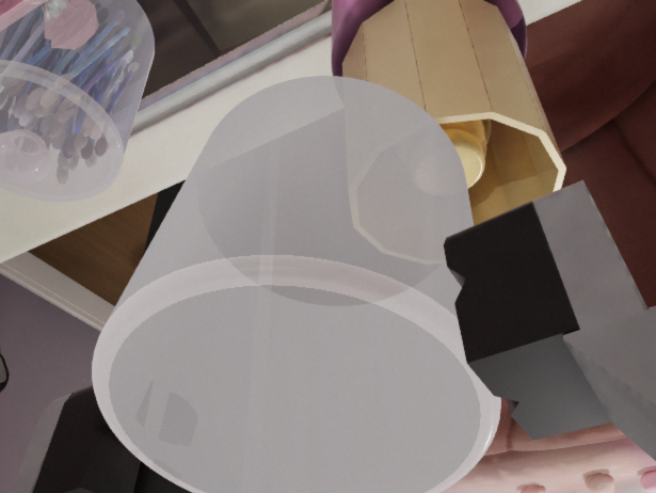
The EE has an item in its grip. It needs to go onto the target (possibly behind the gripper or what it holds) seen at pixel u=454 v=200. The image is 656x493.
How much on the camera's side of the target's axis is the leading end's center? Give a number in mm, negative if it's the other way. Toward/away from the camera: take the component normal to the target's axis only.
11.0
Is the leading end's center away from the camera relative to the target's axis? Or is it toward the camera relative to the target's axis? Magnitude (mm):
Toward, 11.0 mm
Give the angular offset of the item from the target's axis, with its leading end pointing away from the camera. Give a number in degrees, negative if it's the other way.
14
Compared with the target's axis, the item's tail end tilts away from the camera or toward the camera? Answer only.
Toward
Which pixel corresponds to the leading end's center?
(330, 207)
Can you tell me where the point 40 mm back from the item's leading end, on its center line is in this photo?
(304, 382)
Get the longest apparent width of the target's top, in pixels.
218 px
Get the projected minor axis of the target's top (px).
146 px
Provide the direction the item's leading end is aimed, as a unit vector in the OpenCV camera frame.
[0.07, -0.62, 0.78]
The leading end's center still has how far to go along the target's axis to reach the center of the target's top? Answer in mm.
8.2 mm
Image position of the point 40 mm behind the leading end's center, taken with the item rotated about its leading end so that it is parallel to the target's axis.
(334, 420)
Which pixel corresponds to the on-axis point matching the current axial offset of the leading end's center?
(460, 230)
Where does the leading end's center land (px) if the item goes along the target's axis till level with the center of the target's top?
(330, 175)
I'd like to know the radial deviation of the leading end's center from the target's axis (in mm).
25.9 mm
